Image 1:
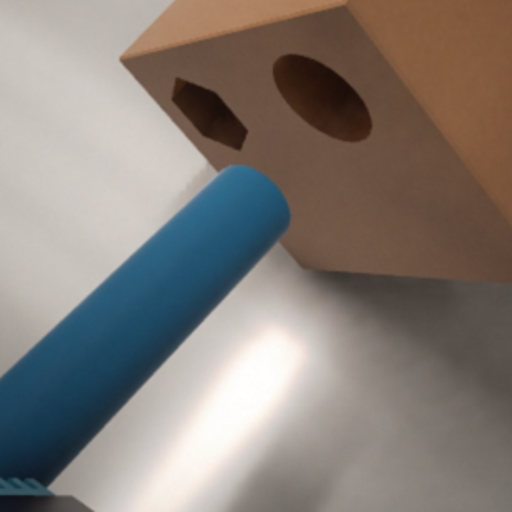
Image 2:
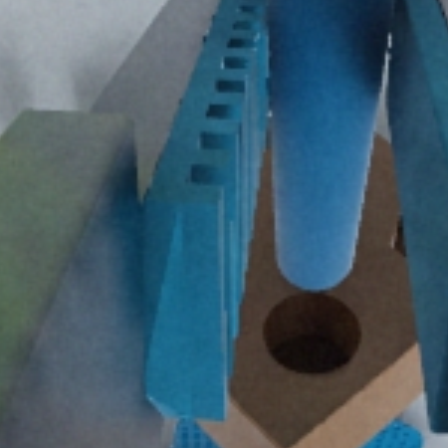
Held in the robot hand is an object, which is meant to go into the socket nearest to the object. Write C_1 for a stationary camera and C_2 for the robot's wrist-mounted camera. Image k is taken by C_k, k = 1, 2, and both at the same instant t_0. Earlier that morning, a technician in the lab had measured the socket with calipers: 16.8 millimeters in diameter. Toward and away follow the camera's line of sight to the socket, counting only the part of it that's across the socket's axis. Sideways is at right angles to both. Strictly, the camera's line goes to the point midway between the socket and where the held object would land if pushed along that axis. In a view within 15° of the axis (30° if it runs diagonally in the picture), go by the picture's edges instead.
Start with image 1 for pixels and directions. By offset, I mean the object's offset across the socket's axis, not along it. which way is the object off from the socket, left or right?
right
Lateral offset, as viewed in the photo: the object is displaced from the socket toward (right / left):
Right
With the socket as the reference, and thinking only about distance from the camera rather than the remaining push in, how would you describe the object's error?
Further from the camera than the target
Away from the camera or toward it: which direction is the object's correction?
Toward the camera.
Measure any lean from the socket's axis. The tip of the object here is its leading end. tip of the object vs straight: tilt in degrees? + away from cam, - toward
+14°
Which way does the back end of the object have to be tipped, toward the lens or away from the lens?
Away from the lens
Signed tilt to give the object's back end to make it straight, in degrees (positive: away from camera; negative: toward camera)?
+14°
